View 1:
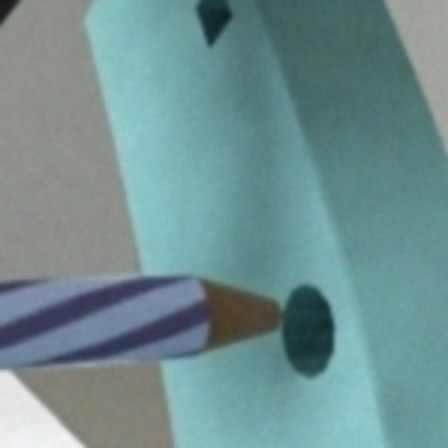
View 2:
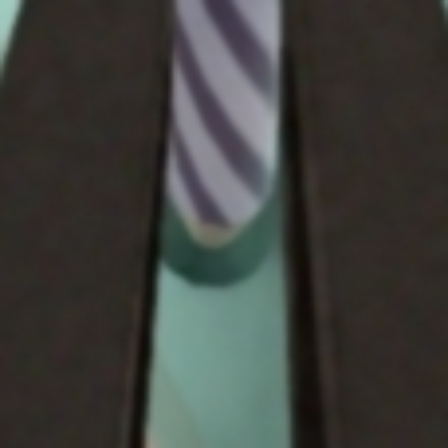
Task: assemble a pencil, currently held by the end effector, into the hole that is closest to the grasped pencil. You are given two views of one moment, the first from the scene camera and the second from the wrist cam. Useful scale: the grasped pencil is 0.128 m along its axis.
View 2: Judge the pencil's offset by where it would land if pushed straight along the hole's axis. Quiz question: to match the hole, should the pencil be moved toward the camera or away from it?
Away from it
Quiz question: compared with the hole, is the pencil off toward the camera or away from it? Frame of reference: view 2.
Toward it
